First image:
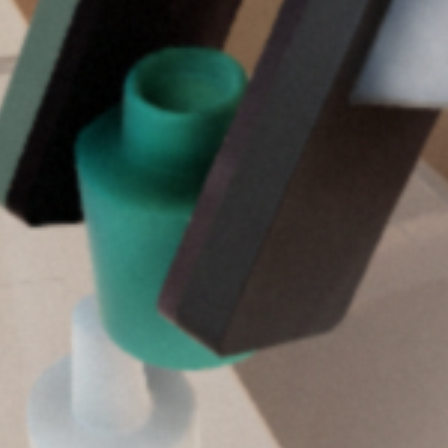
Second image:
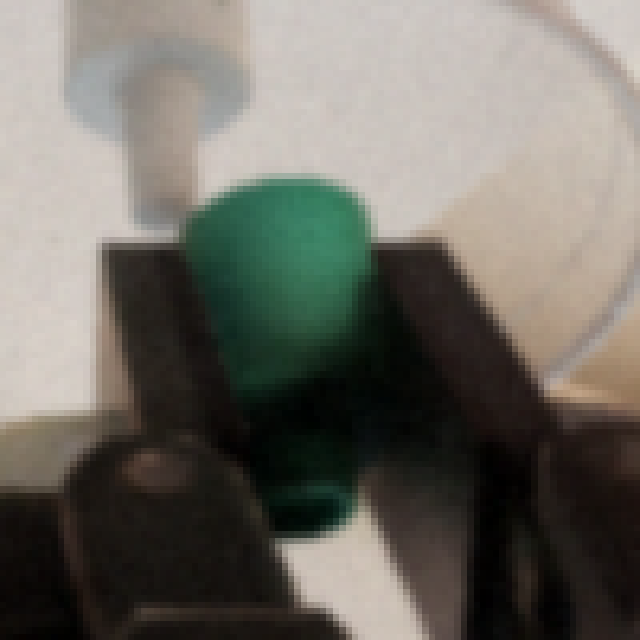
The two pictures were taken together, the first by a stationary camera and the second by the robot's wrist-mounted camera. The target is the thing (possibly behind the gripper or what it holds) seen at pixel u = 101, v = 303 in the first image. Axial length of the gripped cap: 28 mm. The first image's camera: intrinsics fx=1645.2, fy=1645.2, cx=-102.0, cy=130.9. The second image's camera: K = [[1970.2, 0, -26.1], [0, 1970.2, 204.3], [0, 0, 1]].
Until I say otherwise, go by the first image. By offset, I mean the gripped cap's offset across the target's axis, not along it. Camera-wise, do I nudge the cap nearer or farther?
farther
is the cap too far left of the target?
no
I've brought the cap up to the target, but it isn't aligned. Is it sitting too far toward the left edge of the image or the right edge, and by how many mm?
The right edge, 8.9 mm
